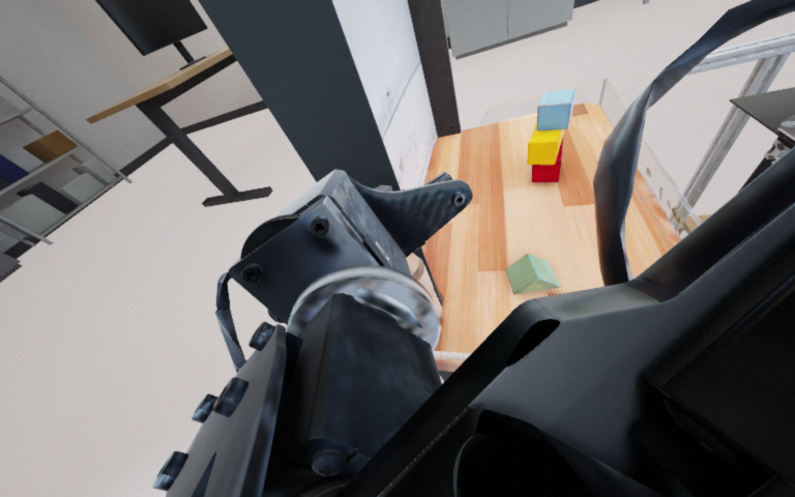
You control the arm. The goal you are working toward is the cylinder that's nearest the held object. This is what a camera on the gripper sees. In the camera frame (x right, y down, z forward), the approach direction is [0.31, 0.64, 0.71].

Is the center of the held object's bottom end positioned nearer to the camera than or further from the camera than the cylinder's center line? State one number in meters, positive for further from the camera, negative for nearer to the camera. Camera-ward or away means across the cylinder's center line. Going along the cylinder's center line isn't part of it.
-0.0002

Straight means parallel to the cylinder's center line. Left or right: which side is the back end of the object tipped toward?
Left

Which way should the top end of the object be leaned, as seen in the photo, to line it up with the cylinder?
Right

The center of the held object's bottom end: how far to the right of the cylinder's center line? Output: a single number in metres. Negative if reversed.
-0.0001

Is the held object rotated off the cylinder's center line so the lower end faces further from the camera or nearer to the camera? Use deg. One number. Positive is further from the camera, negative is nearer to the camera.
-10

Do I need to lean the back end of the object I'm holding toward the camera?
Yes.
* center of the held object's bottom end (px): (404, 267)
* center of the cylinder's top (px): (405, 270)
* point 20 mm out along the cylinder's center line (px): (396, 253)
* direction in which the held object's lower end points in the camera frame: [0.49, 0.66, 0.57]
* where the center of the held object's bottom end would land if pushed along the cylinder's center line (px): (405, 270)
